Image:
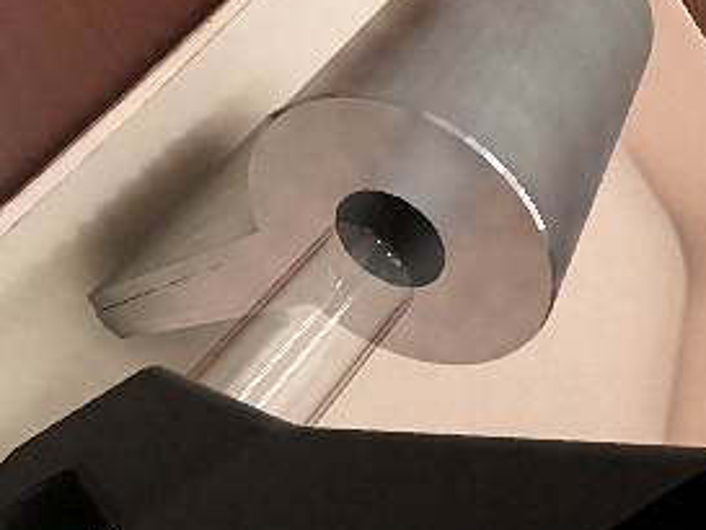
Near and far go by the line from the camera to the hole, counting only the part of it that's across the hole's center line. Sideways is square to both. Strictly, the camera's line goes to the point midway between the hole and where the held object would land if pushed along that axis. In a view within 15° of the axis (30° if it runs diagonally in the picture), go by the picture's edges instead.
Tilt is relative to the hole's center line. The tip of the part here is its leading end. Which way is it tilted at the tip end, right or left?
right
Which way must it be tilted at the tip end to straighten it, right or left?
left
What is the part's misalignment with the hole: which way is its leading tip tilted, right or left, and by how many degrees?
Right, 6.6 degrees
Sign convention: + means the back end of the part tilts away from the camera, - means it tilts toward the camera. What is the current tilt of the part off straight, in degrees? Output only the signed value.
+4.5
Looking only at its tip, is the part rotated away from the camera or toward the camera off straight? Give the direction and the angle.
Toward the camera, 4.5°
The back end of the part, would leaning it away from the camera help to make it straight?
No
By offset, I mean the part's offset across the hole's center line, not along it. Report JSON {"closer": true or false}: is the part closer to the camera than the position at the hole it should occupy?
{"closer": false}
